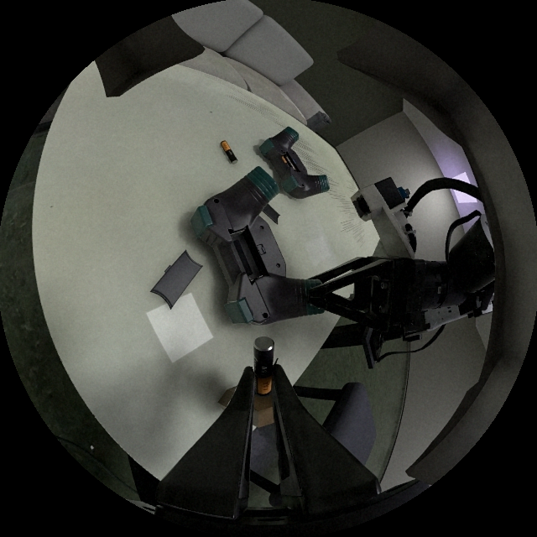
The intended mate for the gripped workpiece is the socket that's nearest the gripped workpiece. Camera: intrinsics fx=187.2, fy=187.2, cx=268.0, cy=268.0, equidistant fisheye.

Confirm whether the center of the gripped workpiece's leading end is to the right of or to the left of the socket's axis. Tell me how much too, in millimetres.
0.0 mm
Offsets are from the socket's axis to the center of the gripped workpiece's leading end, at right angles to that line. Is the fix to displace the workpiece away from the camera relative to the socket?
Yes
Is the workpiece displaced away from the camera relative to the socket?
No
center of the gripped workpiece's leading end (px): [262, 390]
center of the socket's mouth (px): [262, 389]
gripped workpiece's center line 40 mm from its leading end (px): [263, 348]
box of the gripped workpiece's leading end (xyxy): [255, 384, 270, 396]
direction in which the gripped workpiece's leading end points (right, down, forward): [-0.03, 0.93, 0.37]
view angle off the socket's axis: 32 degrees
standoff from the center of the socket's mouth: 1.4 mm
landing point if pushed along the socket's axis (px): [262, 391]
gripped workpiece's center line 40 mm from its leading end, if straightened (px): [264, 348]
